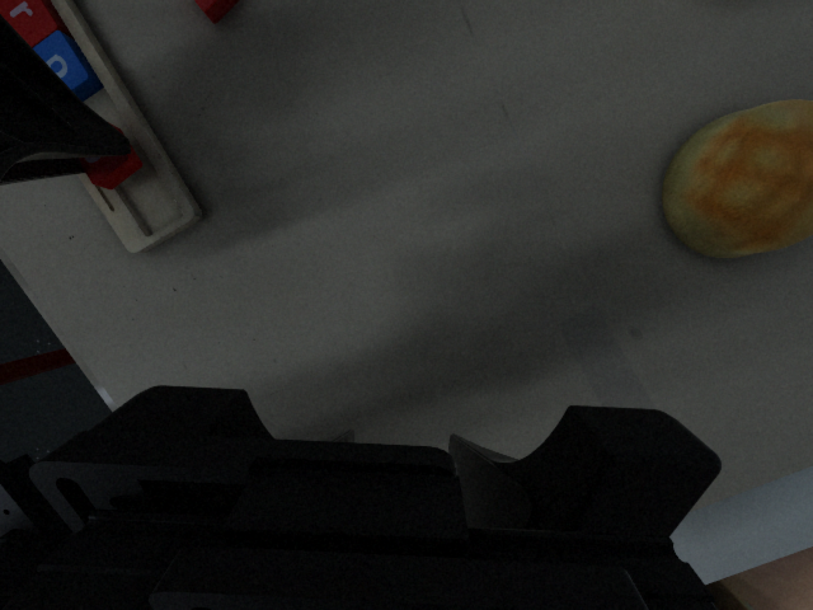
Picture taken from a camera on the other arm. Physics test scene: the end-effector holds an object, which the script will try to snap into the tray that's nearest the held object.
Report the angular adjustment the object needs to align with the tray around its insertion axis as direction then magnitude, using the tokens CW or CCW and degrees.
CW 6

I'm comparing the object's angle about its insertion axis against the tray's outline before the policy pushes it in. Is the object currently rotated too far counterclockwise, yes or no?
Yes.

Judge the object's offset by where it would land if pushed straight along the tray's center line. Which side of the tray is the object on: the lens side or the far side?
the far side

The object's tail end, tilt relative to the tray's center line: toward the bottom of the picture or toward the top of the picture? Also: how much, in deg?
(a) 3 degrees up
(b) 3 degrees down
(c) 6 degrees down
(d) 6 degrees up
d

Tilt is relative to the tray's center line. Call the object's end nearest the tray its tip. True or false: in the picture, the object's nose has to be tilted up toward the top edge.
True

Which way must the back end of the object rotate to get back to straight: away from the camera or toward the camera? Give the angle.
Toward the camera, 5°

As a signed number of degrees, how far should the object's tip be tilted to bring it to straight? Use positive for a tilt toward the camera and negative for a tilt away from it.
-5°

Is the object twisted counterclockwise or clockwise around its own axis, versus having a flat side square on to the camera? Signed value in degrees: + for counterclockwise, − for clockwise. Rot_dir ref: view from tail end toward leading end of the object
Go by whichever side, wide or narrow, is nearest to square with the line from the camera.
-33

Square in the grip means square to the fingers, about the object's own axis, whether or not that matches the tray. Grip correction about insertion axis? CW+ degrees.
+15°

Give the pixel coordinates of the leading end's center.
[115, 159]

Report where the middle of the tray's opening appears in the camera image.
[122, 159]

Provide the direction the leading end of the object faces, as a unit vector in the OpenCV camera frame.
[0.07, -0.03, 1.00]

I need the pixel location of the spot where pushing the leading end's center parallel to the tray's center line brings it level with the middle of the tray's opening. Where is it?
[120, 161]
